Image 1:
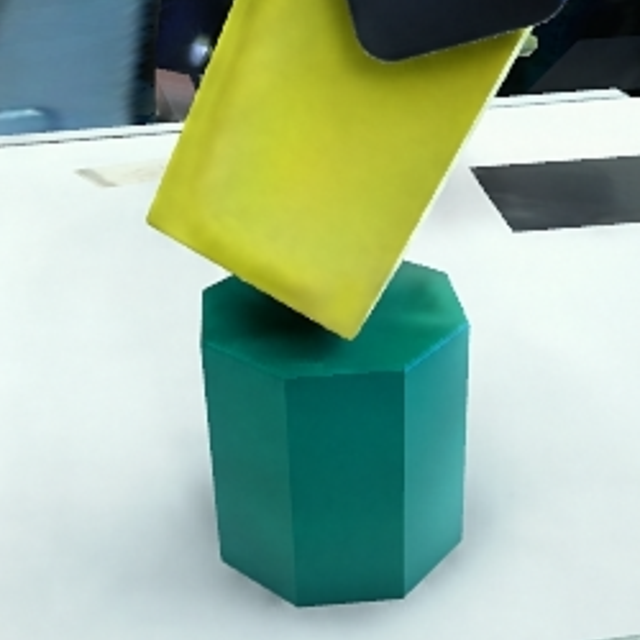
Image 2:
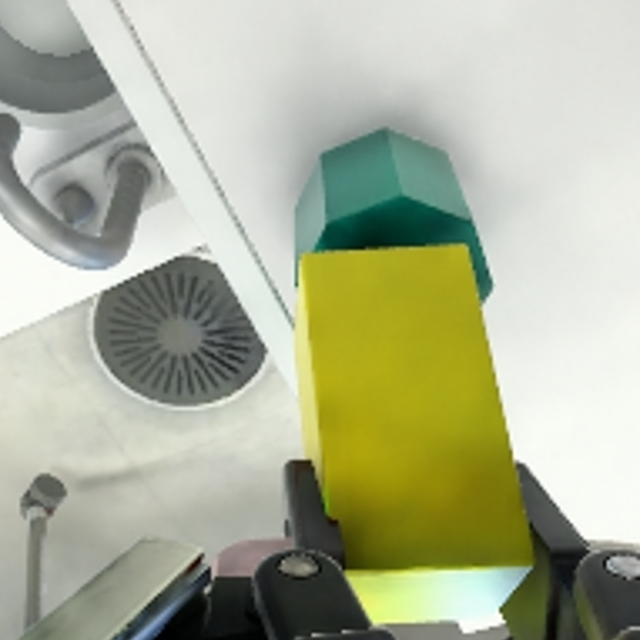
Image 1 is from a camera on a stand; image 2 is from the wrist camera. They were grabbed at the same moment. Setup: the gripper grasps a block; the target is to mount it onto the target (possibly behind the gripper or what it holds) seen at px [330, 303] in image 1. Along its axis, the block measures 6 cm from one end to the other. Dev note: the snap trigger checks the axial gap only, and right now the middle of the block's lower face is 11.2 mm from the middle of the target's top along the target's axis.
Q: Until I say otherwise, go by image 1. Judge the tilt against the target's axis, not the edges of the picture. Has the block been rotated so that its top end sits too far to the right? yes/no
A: yes
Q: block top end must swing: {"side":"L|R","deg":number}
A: {"side":"L","deg":26}
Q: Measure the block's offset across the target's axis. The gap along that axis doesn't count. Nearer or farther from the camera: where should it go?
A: farther
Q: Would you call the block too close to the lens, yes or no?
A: Yes
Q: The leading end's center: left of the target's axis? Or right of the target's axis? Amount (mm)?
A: left, 6 mm
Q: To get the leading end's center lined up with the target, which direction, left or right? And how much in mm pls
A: right, 6 mm
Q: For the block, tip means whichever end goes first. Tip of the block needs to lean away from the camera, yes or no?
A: No
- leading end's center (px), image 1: [283, 243]
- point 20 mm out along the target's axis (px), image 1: [326, 172]
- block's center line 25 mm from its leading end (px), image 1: [362, 81]
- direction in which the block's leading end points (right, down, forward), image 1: [-0.40, 0.80, 0.44]
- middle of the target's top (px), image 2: [394, 288]
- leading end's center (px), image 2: [374, 294]
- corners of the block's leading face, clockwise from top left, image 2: [299, 250], [468, 241], [438, 333], [292, 340]
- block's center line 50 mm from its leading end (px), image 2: [411, 541]
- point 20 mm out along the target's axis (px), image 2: [404, 340]
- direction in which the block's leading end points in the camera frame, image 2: [-0.03, -0.88, 0.48]
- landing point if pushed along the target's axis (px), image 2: [369, 267]
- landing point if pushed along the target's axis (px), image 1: [287, 316]
